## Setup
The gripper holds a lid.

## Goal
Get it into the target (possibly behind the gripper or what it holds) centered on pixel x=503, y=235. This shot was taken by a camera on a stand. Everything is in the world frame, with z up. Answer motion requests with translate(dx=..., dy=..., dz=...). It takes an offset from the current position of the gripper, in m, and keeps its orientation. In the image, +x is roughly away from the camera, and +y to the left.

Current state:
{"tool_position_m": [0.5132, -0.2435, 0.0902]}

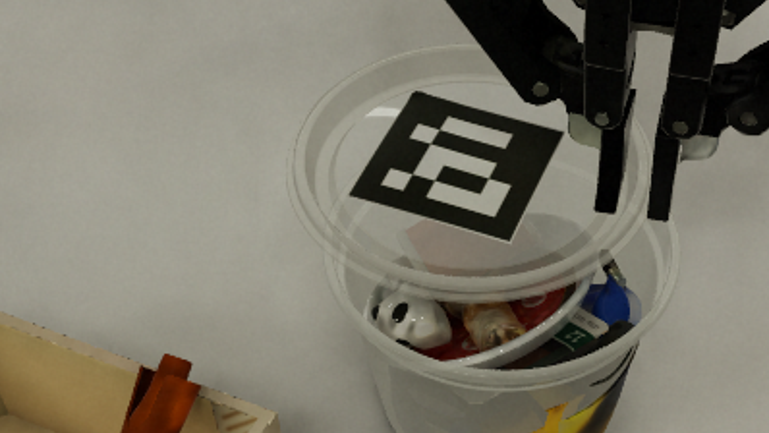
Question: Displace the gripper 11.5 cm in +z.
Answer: translate(dx=0.0000, dy=0.0000, dz=0.1150)
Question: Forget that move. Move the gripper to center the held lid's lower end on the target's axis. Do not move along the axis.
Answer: translate(dx=-0.0220, dy=-0.0086, dz=0.0000)
